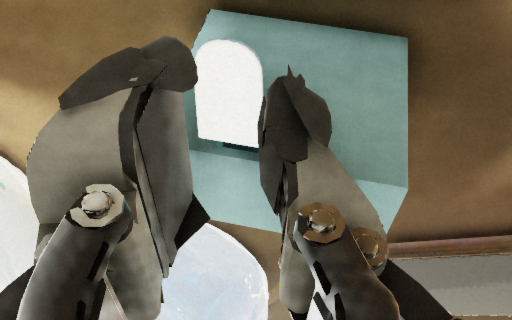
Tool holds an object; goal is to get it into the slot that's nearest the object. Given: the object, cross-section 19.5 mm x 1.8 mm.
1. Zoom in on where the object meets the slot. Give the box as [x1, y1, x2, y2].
[110, 0, 340, 230]
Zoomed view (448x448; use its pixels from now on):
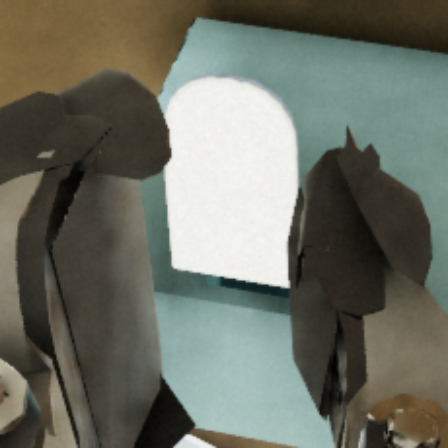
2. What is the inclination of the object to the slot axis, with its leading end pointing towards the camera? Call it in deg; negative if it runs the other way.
1
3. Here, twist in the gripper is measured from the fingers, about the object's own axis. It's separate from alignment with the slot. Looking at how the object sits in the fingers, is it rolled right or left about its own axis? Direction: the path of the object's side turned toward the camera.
left
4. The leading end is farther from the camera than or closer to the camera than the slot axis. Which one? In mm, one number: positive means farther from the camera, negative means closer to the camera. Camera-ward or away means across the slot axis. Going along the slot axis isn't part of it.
-0.7
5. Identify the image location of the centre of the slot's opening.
(288, 279)
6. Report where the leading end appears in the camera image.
(234, 275)
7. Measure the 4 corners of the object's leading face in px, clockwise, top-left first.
(175, 260), (296, 281), (294, 289), (172, 269)
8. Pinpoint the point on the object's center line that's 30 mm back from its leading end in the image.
(230, 121)
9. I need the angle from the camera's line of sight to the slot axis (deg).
41°
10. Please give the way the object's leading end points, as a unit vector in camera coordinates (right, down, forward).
[-0.03, 0.64, 0.77]
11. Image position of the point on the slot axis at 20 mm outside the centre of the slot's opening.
(293, 186)
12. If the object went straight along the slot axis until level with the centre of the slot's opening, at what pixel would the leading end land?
(234, 282)
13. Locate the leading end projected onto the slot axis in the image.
(288, 272)
